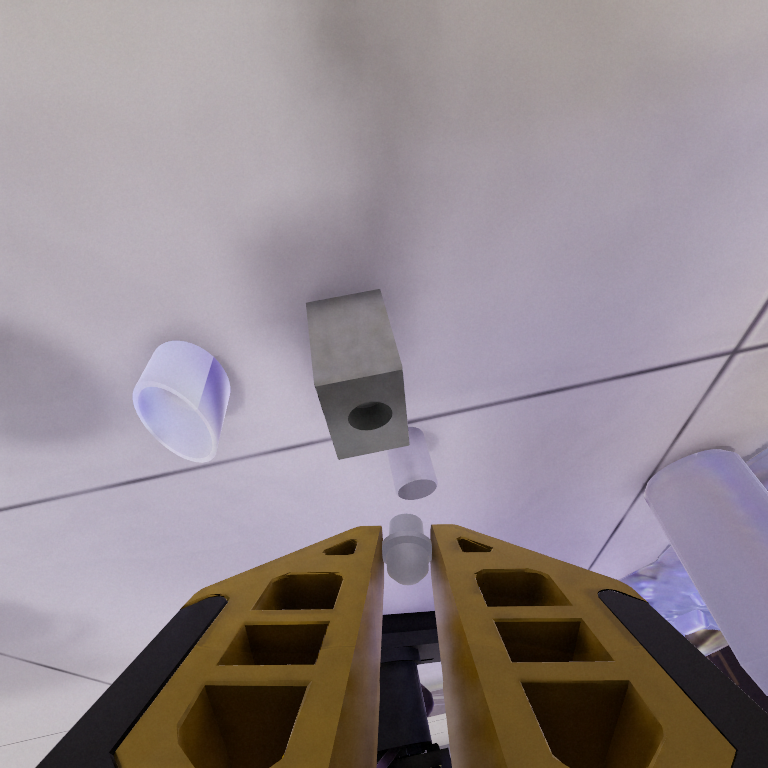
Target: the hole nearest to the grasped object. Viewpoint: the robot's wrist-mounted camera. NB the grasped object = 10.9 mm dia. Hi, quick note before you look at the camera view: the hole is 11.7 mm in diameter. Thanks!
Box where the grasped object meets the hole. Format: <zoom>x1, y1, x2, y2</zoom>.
<zoom>270, 370, 530, 630</zoom>
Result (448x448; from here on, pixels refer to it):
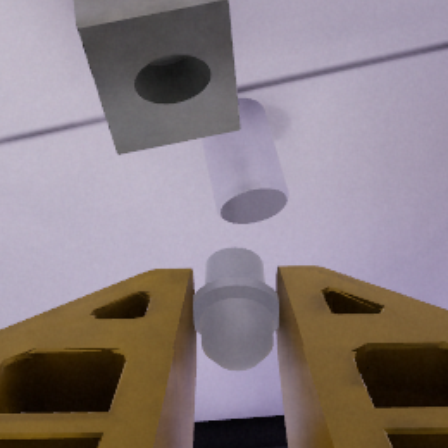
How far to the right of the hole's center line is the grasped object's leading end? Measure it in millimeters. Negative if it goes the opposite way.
+3
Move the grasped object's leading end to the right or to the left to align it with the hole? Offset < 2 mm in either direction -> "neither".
Left
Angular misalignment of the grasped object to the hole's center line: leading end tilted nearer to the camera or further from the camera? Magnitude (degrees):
Further, 17°
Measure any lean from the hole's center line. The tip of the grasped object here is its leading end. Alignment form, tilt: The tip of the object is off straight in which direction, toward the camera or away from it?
The tip is off straight by 17° away from the camera.
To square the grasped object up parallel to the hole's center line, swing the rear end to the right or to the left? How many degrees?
Right, 8°
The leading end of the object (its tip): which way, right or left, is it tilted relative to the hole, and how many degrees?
Right, 8°
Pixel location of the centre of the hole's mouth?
(172,80)
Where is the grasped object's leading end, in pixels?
(234,267)
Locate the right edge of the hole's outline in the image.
(210,72)
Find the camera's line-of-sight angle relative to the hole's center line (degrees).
52°
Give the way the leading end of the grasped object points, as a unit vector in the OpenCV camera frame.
[0.01, -0.53, 0.85]
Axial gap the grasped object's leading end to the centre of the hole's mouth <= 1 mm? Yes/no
No
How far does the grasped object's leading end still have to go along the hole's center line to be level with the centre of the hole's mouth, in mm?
31 mm
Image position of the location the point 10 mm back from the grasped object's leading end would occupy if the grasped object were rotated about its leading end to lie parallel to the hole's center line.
(252,347)
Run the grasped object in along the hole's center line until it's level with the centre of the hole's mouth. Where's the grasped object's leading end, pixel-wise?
(192,78)
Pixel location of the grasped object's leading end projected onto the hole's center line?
(211,271)
